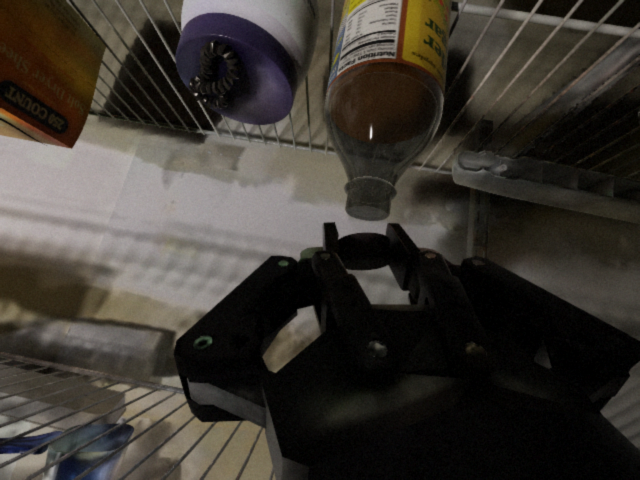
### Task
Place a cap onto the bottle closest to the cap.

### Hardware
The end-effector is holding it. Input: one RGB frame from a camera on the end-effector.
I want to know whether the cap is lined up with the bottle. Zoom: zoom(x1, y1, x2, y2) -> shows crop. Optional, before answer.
zoom(320, 200, 420, 300)
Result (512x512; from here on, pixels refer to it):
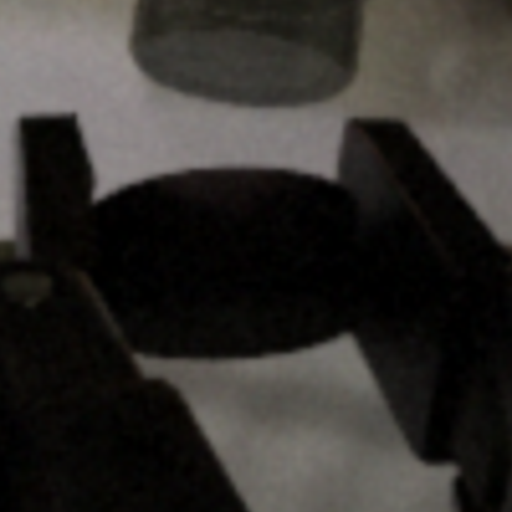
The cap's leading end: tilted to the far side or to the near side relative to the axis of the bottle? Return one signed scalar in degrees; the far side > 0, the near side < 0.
+6
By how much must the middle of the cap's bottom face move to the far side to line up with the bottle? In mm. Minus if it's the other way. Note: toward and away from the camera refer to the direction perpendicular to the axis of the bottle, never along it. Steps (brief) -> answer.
Leading end at (218,217), bottle at (237,72)
Gap along the axis ≈ 14.4 mm
Pushed straight on, it lands at (238,95)
Its miss has a component of 23.2 px to the far side
Scale that way ≈ 3.12 px/mm
Offset = 23.2 / 3.12 = 7.4 mm
Answer: -7.4
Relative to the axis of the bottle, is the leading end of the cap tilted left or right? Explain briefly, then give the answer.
Leading end at (218,217)
10 mm back along its center line: (224,303)
If it were straight, that would be at (205,304)
The difference has a component of 19.2 px right
At about 9.31 px/mm, that's 19.2 / 9.31 = 2.1 mm
Its back end leans asin(2.1 / 10) = 12° that way, so its leading end points left
Answer: left
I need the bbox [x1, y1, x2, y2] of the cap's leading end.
[82, 165, 357, 260]
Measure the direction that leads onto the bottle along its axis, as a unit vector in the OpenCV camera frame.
[0.19, -0.95, 0.24]
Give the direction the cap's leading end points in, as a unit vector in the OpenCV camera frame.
[-0.01, -0.93, 0.36]
